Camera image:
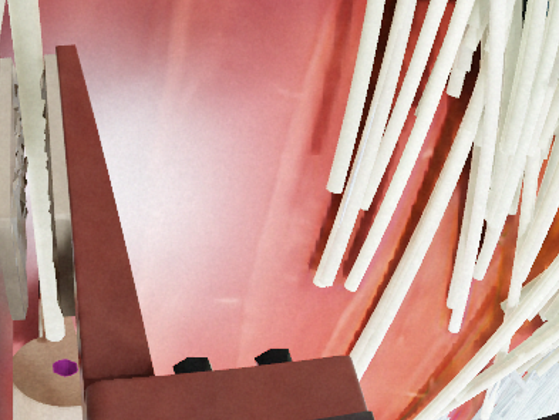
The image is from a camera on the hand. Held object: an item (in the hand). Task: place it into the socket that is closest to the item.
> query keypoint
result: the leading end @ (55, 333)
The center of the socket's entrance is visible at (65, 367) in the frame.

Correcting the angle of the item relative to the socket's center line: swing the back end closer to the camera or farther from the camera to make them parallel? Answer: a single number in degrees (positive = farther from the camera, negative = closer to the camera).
15

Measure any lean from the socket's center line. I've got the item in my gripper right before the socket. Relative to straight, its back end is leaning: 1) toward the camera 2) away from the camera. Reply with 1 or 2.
1

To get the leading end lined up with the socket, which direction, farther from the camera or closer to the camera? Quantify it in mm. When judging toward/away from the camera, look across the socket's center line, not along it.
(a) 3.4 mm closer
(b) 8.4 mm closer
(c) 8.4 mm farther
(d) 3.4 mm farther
a

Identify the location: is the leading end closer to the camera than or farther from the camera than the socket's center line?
Farther
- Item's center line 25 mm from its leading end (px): (49, 267)
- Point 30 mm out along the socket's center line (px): (67, 270)
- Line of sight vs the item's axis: 37°
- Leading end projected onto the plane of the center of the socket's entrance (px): (54, 359)
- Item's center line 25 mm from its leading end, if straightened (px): (55, 250)
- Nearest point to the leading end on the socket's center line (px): (65, 342)
